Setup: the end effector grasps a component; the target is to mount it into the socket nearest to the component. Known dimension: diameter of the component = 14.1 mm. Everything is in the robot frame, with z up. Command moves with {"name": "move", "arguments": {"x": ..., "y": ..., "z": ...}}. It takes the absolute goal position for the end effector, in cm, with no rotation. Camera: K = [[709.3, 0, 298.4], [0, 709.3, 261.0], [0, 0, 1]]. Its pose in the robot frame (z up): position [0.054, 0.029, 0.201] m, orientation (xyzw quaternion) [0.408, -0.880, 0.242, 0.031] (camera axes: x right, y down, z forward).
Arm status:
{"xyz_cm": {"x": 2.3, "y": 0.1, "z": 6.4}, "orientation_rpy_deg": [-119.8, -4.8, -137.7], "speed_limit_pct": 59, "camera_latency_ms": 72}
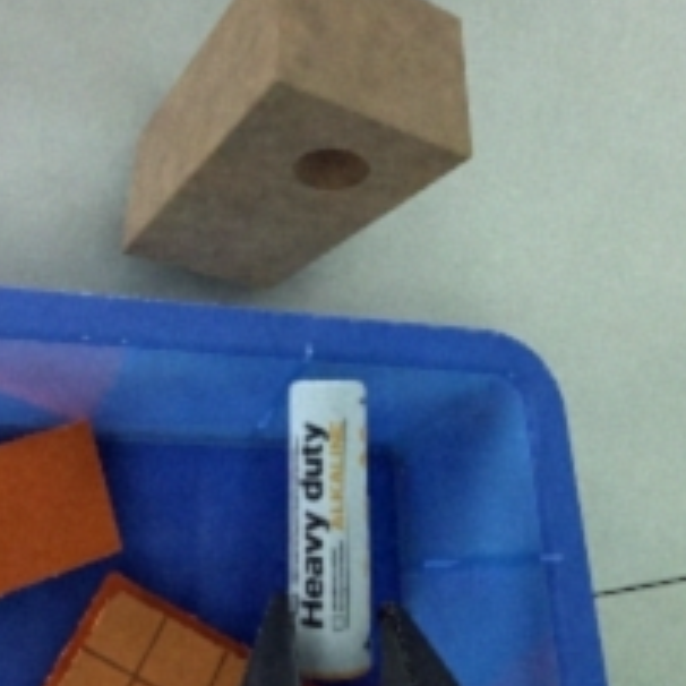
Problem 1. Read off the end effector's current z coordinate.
6.4 cm

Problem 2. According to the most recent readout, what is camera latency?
72 ms
